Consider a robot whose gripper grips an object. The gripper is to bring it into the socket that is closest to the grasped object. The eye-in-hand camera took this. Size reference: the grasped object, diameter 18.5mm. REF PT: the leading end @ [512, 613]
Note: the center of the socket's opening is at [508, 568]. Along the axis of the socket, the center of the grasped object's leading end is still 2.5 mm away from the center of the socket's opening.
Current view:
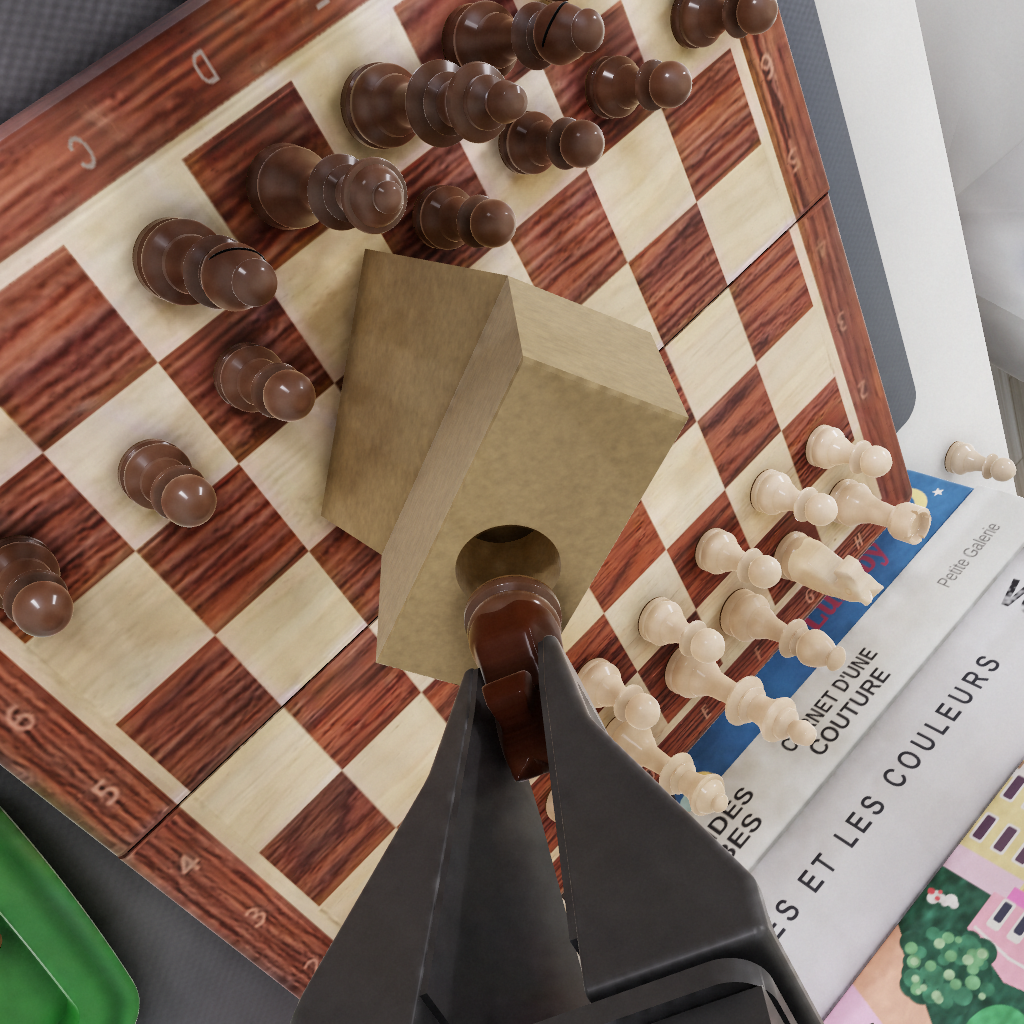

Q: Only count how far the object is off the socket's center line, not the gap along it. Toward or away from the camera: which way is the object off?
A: Away from the camera
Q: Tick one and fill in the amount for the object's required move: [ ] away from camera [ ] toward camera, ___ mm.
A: Toward camera, 8.7 mm
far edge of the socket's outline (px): [513, 609]
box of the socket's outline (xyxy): [455, 524, 560, 610]
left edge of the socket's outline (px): [455, 574]
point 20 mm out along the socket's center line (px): [516, 638]
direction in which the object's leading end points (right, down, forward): [-0.07, -0.55, 0.83]
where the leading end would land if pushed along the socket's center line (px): [511, 605]
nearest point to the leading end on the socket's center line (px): [509, 576]
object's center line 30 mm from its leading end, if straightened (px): [525, 727]
